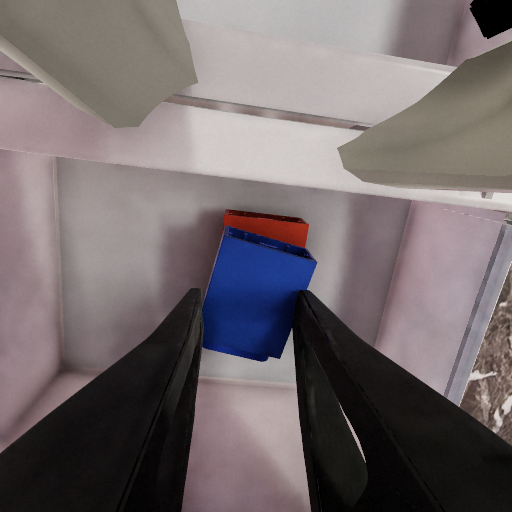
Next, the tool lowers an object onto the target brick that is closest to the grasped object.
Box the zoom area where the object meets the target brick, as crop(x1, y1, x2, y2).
crop(160, 180, 370, 390)
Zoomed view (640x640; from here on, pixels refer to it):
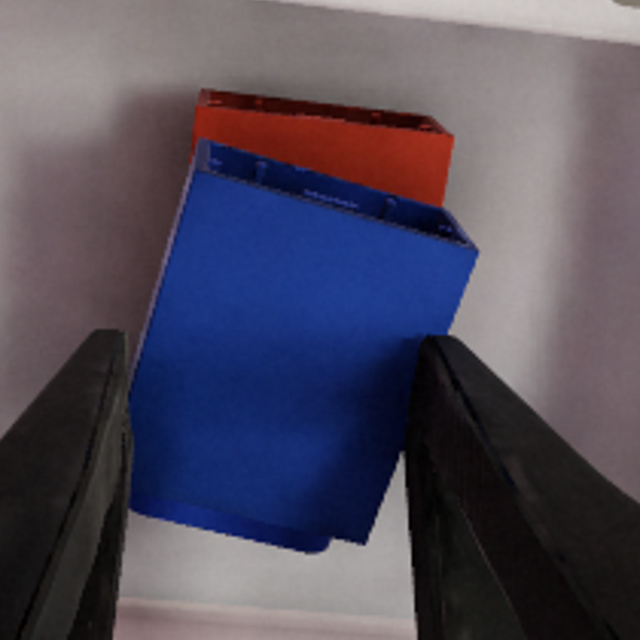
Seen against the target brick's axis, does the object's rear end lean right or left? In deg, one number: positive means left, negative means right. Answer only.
-1
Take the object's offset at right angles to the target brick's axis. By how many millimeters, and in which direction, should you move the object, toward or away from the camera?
4.7 mm toward the camera
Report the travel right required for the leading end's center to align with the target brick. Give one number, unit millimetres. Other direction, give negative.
4.2
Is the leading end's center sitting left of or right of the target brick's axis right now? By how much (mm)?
Left, 4.2 mm
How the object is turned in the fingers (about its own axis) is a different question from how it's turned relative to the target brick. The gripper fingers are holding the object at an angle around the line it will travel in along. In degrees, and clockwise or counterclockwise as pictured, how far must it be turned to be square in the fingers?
15 degrees, counterclockwise
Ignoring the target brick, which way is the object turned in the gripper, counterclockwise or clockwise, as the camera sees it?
It's turned clockwise in the gripper.
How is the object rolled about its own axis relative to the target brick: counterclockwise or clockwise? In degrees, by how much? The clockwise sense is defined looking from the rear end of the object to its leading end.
Clockwise, 10°
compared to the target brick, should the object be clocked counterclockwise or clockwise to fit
counterclockwise
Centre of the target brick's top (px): (306, 271)
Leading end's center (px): (279, 315)
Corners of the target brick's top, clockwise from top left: (194, 103), (458, 134), (407, 422), (164, 399)
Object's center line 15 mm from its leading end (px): (285, 367)
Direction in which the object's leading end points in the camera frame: [-0.06, -0.30, 0.95]
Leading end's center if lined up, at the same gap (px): (307, 275)
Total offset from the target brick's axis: 6.3 mm
